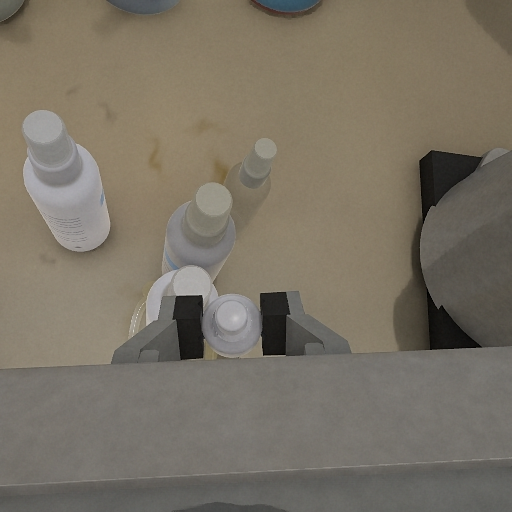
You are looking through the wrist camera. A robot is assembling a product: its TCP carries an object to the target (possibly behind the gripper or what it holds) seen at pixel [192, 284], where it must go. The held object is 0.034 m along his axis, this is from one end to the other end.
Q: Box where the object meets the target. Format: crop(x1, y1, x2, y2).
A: crop(120, 230, 310, 420)
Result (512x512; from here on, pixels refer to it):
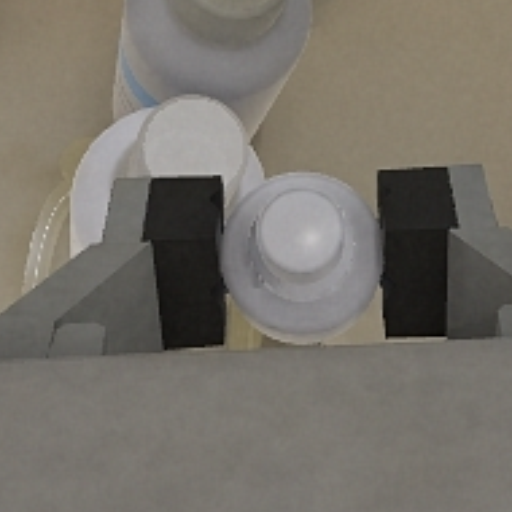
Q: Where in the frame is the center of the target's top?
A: (194, 147)
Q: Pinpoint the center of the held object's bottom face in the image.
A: (303, 266)
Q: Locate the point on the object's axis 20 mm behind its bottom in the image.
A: (301, 246)
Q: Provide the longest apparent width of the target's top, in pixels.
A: 108
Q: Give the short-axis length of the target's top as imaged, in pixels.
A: 103
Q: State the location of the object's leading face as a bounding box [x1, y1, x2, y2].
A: [227, 191, 379, 343]
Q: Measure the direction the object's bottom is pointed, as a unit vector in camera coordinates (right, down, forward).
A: [-0.04, 0.27, 0.96]
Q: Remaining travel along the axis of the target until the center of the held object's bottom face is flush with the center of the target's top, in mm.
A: Hard to tell when looking along the axis: about 0 to 19 mm. A look from the side would help.
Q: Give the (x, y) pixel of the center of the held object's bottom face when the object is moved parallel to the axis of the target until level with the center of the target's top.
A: (290, 276)
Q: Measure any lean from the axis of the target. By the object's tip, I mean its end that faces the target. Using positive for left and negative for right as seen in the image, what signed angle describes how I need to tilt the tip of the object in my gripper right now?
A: 9.9°
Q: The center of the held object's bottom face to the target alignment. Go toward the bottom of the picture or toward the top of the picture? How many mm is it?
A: 19 mm up
